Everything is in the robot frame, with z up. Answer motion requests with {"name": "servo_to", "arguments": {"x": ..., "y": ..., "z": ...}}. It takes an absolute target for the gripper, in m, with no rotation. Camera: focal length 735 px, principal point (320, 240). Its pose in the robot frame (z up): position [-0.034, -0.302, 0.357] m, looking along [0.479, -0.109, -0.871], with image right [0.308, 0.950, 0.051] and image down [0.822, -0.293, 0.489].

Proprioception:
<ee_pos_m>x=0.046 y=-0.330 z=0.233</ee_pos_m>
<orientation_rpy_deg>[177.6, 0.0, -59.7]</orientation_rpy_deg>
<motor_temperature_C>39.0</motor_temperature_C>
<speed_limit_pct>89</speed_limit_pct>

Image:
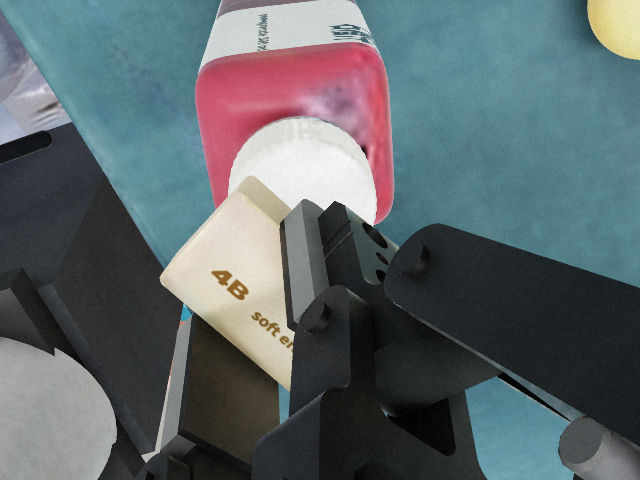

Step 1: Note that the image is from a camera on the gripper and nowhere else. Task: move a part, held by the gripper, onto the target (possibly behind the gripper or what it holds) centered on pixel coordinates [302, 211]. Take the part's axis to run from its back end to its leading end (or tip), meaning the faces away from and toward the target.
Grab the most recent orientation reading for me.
[177.6, 0.0, -59.7]
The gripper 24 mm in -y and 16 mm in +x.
{"name": "servo_to", "arguments": {"x": 0.062, "y": -0.354, "z": 0.233}}
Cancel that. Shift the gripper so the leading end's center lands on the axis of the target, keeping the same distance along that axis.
{"name": "servo_to", "arguments": {"x": 0.049, "y": -0.326, "z": 0.233}}
